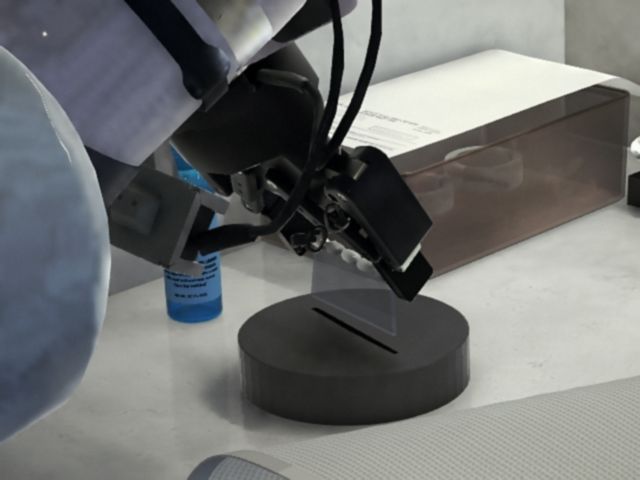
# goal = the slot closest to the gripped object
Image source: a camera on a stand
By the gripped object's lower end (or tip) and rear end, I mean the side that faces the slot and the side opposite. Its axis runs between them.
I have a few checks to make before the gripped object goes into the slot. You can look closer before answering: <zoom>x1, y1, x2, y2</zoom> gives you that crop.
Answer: <zoom>270, 220, 430, 380</zoom>
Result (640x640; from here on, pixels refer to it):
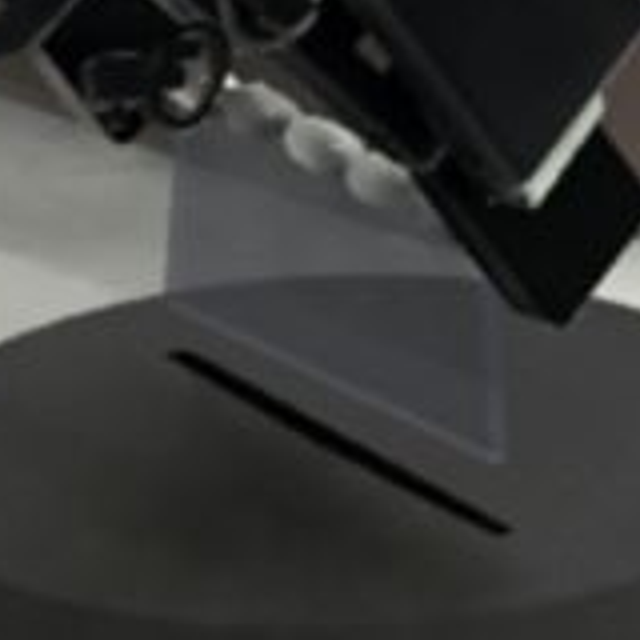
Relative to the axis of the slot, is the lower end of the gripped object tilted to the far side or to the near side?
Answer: near side
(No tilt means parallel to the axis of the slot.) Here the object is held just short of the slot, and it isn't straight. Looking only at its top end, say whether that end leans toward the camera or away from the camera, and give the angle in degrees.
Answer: Away from the camera, 2°
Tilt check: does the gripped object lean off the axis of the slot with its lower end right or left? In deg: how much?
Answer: 1° left
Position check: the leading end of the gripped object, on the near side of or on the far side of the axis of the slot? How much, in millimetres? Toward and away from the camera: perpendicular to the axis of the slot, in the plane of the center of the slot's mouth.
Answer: 1 mm to the far side
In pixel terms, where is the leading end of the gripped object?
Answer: [329, 382]
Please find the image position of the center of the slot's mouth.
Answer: [332, 441]
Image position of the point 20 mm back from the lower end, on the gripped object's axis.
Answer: [325, 233]
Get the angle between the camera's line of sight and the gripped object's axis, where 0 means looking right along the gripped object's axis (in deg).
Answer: 70
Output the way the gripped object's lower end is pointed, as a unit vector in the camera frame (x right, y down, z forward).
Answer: [0.03, 0.95, 0.31]
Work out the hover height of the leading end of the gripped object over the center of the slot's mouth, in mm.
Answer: 8
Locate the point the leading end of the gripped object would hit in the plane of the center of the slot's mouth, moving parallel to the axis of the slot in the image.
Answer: [332, 439]
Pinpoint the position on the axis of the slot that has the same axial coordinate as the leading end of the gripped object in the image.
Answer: [330, 383]
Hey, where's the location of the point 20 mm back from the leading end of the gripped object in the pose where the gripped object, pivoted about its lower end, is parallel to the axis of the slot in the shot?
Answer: [323, 235]
